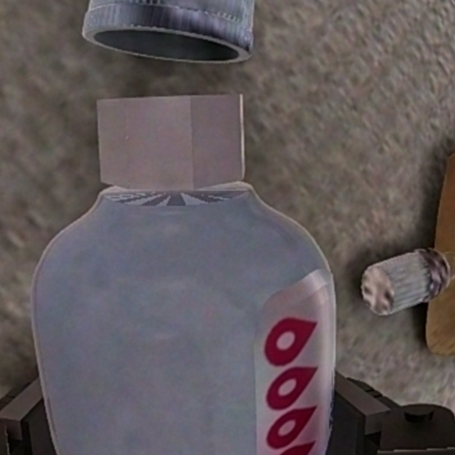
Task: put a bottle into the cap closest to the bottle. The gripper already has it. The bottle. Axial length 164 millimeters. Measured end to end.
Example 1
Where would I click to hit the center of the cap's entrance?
(166, 46)
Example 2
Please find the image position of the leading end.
(171, 96)
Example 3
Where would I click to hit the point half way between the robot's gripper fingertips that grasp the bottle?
(190, 411)
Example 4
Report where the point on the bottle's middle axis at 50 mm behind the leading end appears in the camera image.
(184, 359)
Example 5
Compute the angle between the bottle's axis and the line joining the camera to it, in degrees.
90°
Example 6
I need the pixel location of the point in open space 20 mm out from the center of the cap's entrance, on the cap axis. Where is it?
(152, 157)
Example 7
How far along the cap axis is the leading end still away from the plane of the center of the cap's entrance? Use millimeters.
9.1 mm
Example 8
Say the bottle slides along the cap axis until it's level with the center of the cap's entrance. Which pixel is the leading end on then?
(178, 44)
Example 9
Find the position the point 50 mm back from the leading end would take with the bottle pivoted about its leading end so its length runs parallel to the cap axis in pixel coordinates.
(142, 365)
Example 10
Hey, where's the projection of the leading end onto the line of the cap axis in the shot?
(159, 96)
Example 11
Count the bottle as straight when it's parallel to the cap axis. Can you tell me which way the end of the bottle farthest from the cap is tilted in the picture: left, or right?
Right
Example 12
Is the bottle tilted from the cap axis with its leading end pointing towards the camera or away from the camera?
Towards
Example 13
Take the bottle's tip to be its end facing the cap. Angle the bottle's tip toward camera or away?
away
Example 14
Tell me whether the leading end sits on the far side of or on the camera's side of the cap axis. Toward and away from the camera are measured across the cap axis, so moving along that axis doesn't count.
Camera's side
